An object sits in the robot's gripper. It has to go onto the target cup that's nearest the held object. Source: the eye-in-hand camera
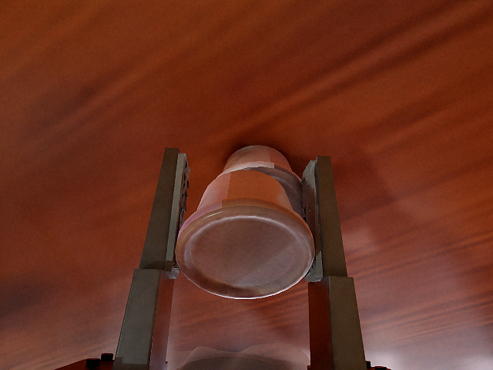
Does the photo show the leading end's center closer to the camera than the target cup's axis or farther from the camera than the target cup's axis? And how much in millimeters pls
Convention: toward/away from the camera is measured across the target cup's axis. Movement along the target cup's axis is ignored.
Closer, 11.2 mm
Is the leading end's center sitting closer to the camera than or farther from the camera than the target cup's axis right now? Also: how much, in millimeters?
Closer, 11.2 mm
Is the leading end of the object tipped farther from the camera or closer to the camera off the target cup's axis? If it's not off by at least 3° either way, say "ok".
ok
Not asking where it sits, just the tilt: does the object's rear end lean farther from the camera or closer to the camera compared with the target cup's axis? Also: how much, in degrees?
Closer, 1°
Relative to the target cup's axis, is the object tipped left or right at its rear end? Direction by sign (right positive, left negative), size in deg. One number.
+1
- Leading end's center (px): (245, 202)
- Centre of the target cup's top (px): (257, 210)
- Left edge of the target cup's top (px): (205, 210)
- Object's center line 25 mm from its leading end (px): (245, 258)
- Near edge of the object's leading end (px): (244, 167)
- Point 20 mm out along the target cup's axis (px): (258, 249)
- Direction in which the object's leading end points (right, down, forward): [0.00, -0.61, 0.79]
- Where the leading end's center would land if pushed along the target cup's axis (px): (245, 188)
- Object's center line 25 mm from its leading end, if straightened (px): (243, 259)
